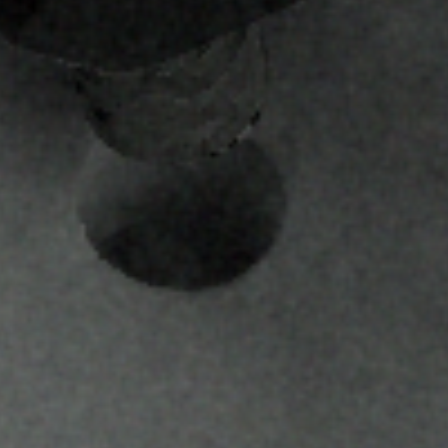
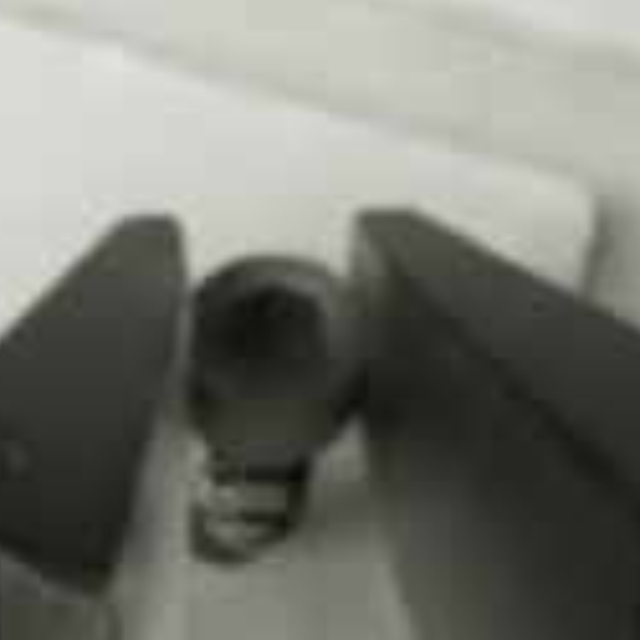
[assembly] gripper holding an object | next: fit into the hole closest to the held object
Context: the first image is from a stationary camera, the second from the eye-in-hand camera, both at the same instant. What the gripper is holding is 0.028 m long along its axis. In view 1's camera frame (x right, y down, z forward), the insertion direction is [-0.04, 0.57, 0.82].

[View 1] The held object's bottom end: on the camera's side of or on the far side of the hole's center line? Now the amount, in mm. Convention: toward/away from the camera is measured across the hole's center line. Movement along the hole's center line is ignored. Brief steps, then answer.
Leading end at (178, 87), hole at (179, 198)
Gap along the axis ≈ 6.2 mm
Pushed straight in, it lands at (171, 164)
Its miss has a component of 33.3 px away from the camera
Scale that way ≈ 19.54 px/mm
Offset = 33.3 / 19.54 = 1.7 mm
Final answer: Far side, 1.7 mm

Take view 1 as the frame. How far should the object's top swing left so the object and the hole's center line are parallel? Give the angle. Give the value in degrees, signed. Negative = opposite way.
-12
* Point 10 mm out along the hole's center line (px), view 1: (190, 74)
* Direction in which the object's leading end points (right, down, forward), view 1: [0.17, 0.50, 0.85]
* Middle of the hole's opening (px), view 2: (229, 515)
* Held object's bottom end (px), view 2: (250, 506)
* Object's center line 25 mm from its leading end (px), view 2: (272, 354)
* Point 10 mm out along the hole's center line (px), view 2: (229, 490)
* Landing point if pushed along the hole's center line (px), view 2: (249, 521)
